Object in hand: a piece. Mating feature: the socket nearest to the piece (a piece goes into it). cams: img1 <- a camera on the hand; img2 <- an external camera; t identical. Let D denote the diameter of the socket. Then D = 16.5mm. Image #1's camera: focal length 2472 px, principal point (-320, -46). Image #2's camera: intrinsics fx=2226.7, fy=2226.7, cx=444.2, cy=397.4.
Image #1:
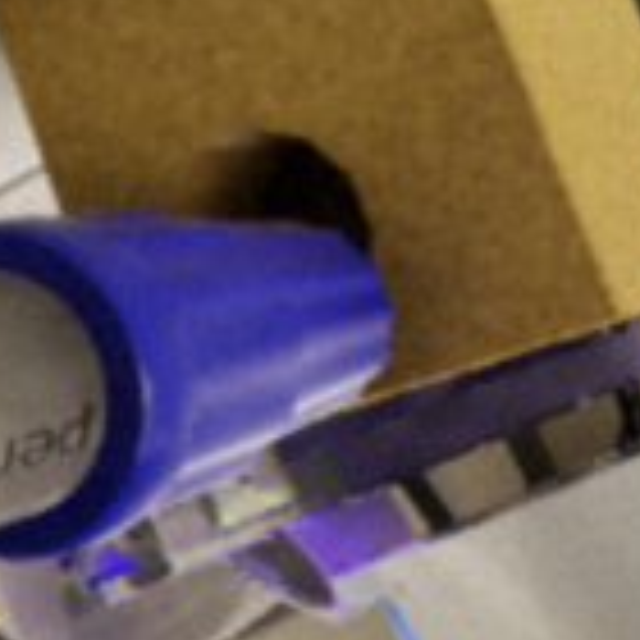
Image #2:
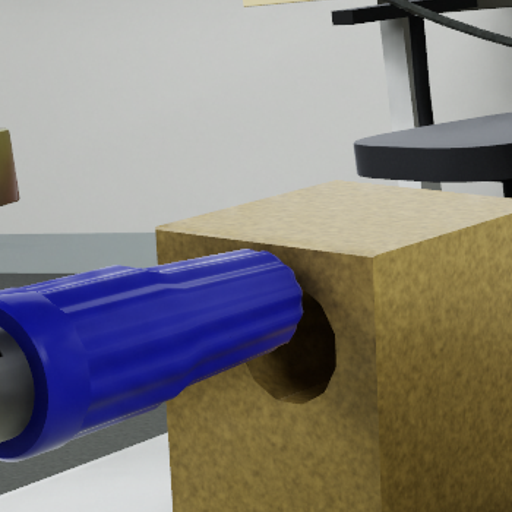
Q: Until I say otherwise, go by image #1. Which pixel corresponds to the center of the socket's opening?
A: (261, 241)
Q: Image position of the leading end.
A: (310, 313)
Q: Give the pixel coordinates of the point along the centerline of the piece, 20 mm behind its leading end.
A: (202, 340)
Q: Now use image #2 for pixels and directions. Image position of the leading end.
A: (268, 297)
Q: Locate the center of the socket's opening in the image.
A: (286, 342)
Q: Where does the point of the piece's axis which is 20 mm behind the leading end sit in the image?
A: (166, 328)
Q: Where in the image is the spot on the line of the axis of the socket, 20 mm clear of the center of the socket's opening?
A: (186, 377)
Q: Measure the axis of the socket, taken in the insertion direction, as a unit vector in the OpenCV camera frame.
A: [0.58, -0.24, 0.78]
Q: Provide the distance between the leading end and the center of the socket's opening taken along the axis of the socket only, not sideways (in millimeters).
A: 1.0
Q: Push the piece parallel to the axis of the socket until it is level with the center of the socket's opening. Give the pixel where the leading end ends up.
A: (273, 295)
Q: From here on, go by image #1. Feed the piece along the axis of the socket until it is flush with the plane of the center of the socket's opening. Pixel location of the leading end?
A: (315, 312)
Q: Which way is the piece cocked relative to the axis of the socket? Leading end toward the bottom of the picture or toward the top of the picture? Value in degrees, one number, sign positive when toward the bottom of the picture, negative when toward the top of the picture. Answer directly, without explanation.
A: -1
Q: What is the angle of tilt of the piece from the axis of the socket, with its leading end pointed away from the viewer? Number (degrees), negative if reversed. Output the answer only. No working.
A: 0
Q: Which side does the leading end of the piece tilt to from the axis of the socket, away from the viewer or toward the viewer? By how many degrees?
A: 0°
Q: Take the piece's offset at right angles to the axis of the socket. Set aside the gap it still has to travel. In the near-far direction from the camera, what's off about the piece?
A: It's too near the camera.
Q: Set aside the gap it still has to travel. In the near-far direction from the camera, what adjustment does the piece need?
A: Move it farther from the camera.
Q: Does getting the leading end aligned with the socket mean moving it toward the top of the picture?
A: Yes
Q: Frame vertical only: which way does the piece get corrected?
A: Toward the top
